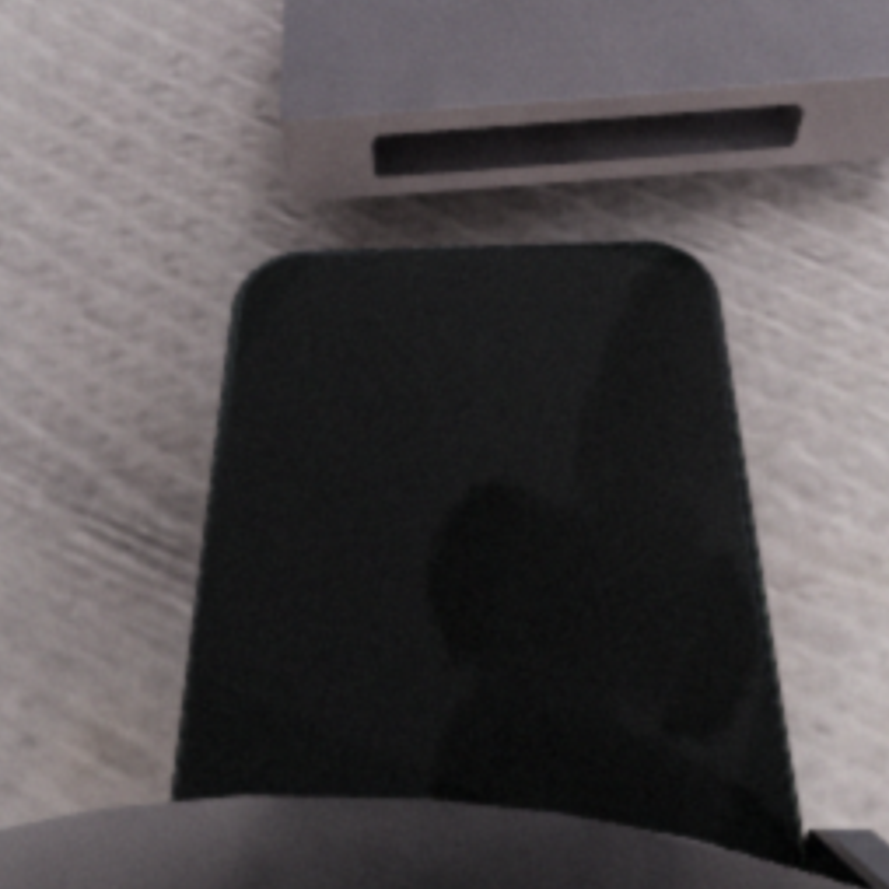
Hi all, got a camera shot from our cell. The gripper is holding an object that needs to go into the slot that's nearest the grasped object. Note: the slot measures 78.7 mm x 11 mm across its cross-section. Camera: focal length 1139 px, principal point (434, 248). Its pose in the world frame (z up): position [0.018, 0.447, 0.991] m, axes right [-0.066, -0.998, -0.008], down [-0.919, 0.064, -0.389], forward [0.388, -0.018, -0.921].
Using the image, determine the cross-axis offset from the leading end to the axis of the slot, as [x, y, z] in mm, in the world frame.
[-2.0, -23.5, -6.1]
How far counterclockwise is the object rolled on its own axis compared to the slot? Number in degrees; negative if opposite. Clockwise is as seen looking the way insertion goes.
1
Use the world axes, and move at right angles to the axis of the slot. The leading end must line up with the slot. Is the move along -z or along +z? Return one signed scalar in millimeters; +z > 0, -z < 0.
-6
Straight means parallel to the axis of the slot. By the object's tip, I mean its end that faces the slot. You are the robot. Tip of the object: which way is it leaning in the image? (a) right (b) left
a
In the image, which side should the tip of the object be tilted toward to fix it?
Left
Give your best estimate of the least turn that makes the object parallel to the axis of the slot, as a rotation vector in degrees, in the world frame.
[1, 7, 4]
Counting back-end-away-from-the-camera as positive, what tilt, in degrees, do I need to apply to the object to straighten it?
-7 degrees
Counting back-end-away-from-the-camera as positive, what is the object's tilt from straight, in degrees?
7 degrees
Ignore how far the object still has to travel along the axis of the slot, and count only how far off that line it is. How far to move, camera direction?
10 mm away from the camera.
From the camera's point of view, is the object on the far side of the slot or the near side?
The near side
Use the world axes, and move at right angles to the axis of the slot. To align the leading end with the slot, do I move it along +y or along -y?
-y
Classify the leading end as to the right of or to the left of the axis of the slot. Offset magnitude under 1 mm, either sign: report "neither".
left
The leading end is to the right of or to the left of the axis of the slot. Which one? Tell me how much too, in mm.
22 mm left
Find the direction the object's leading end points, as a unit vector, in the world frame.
[0.98, -0.07, -0.18]
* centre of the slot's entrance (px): (586, 141)
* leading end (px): (472, 253)
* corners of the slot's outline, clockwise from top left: (370, 135), (806, 103), (794, 147), (375, 178)
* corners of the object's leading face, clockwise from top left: (269, 246), (678, 234), (672, 260), (277, 270)
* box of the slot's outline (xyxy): [370, 103, 806, 178]
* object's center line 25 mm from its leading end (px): (474, 393)
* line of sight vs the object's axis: 57°
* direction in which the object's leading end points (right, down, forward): [0.01, -0.84, 0.55]
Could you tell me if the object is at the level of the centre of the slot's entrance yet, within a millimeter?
no
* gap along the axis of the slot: 30 mm
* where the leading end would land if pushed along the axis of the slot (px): (458, 123)
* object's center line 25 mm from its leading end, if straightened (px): (486, 382)
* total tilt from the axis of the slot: 8°
